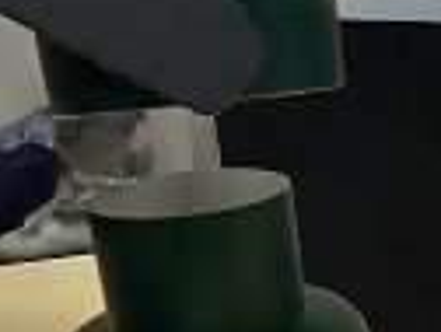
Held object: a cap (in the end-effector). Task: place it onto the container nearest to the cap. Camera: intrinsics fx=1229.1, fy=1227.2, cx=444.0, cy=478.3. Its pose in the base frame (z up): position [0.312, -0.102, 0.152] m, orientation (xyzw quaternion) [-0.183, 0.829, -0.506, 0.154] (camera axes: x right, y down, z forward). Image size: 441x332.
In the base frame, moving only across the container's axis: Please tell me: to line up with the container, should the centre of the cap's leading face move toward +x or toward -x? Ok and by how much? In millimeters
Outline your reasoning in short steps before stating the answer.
Move to the right ≈ -3.7 mm, along [-0.77, -0.64, 0.00]
Move away from the viewer ≈ 15.3 mm, along [0.64, -0.77, 0.00]
x: -3.7 × -0.77 + 15.3 × 0.64 = 12.6 mm
Final answer: 12.6 mm +x

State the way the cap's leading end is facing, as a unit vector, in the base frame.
[-0.09, 0.10, -0.99]

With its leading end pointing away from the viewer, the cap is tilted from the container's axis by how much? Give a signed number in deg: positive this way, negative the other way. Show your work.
If it were straight, the cap would be seen about 82° from end-on
It's seen about 90° from end-on
Its upper end leans 90 - 82 = 8° away from the viewer, so its leading end points toward the viewer
Final answer: -8

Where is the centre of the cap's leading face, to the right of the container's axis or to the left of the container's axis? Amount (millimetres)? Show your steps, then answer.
Leading end at [201, 103], container at [189, 191]
Gap along the axis ≈ 15.0 mm
Pushed straight on, it lands at [218, 211]
Its miss has a component of 25.6 px to the right
Scale that way ≈ 6.9 px/mm
Offset = 25.6 / 6.9 = 3.7 mm
Final answer: 3.7 mm right

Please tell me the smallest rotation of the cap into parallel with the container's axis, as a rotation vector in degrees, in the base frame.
[-6, -5, 0]

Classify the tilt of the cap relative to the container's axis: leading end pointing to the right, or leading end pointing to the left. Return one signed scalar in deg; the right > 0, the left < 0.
0

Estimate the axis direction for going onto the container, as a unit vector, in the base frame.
[0.00, 0.00, -1.00]

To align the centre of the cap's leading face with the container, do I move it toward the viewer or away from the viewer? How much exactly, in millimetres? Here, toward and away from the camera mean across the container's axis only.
Hard to tell from this view: probably between 8.0 mm away and 19.0 mm away. I'd look again from closer, or from another side.
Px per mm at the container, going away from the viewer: 1.4
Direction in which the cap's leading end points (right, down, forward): [0.10, 0.94, 0.32]
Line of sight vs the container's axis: 78°
